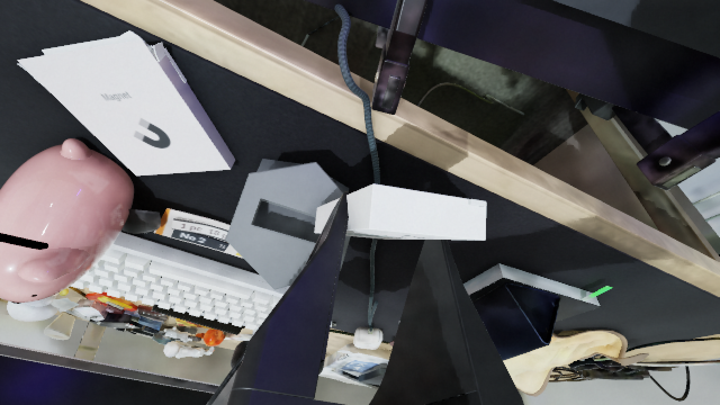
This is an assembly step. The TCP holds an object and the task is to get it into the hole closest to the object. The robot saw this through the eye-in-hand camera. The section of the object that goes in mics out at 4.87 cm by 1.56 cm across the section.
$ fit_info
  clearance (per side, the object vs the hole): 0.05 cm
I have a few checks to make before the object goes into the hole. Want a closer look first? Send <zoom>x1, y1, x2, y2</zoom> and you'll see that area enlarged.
<zoom>180, 50, 530, 400</zoom>
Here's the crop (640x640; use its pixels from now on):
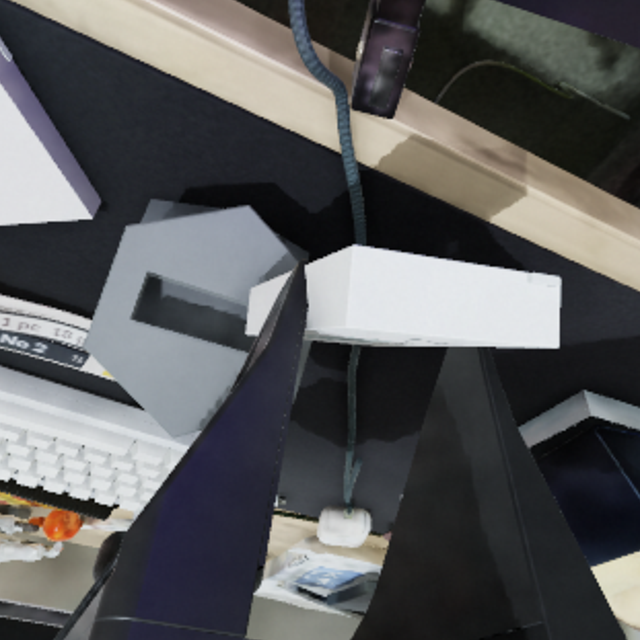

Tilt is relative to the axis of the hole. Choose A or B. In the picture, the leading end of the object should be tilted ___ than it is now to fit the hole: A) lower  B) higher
B

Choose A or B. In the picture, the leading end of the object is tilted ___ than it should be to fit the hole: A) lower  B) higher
A

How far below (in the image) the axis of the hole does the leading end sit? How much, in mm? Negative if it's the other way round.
0.3

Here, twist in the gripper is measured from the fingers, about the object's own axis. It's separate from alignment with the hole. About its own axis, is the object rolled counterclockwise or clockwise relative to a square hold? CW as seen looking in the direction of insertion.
counterclockwise

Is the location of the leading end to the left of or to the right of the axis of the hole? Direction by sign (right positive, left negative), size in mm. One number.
35.0

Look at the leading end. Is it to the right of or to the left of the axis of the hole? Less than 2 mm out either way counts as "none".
right

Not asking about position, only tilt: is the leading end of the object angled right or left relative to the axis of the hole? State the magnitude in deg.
4 degrees left

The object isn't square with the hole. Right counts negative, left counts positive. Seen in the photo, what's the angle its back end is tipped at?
-4°

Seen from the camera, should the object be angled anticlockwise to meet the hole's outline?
No

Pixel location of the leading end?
[317, 318]

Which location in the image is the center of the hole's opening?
[212, 317]

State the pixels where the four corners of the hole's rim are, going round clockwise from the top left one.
[146, 270], [288, 315], [275, 361], [129, 319]

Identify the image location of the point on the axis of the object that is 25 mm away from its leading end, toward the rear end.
[344, 314]

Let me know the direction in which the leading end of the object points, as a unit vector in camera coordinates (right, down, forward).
[-0.35, 0.11, 0.93]

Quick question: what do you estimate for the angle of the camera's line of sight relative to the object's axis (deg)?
20

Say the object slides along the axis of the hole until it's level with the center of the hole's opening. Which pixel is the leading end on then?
[313, 318]

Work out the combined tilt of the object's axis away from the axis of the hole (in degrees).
5
